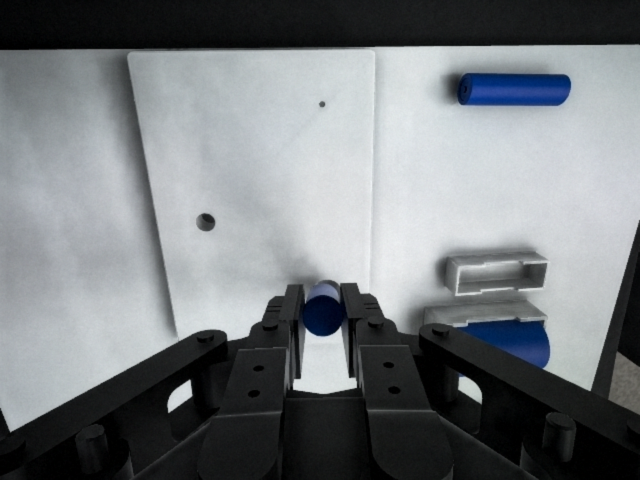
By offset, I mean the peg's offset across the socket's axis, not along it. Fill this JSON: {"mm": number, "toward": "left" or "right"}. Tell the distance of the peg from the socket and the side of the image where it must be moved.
{"mm": 2.2, "toward": "right"}

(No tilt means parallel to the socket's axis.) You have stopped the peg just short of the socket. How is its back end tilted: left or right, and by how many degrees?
Left, 2°

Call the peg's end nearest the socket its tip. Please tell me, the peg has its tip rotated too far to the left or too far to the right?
Too far to the right.

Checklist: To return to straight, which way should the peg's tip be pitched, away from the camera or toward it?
The tip should be pitched 22° toward the camera.

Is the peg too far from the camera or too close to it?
Too close to the camera, by 2.1 mm.
